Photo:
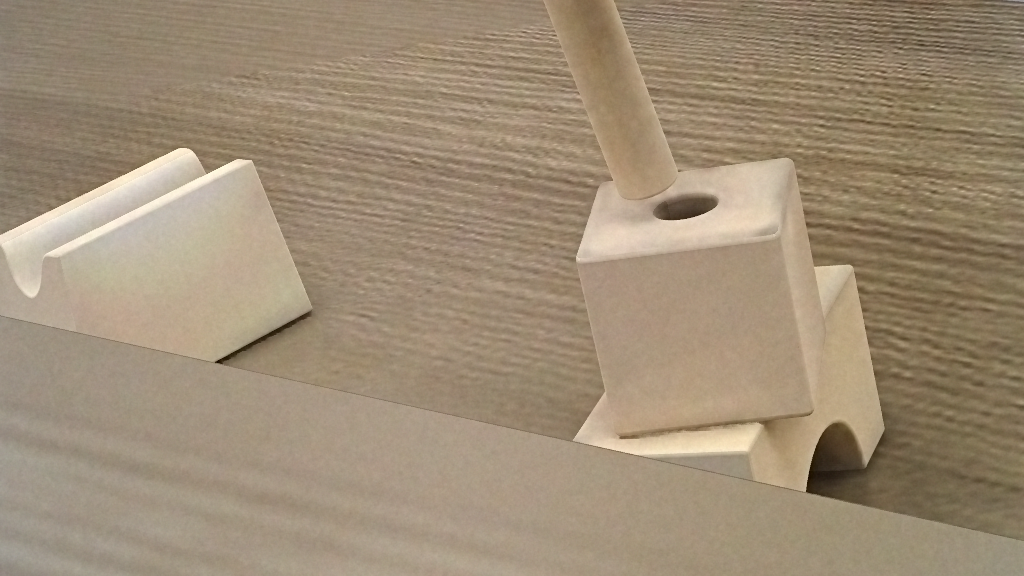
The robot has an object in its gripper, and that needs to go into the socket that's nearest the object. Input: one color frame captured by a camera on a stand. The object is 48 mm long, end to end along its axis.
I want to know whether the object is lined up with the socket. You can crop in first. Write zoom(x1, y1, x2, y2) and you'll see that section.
zoom(470, 0, 790, 320)
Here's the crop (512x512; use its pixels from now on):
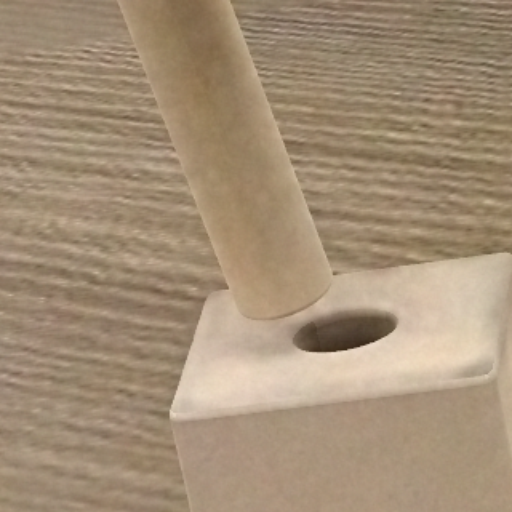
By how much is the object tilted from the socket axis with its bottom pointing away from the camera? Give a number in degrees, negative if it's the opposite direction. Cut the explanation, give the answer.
6
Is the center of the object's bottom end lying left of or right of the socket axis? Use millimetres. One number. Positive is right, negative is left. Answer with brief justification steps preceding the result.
Bottom at (286, 295), socket at (344, 328)
Gap along the axis ≈ 4.6 mm
Pushed straight in, it lands at (296, 340)
Its miss has a component of 50.1 px left
Scale that way ≈ 10.92 px/mm
Offset = 50.1 / 10.92 = 4.6 mm
Answer: -4.6
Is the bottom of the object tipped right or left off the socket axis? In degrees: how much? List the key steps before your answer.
Bottom at (286, 295)
20 mm back along its center line: (215, 109)
If it were straight, that would be at (241, 92)
The difference has a component of 29.2 px left
At about 11.15 px/mm, that's 29.2 / 11.15 = 2.6 mm
Its rear end leans asin(2.6 / 20) = 7° that way, so its bottom points right
Answer: Right, 7°
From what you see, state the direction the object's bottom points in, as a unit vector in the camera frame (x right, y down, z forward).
[0.34, 0.82, 0.47]
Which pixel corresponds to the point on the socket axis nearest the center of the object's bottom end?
(335, 283)
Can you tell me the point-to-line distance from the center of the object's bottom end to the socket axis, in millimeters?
4.6 mm
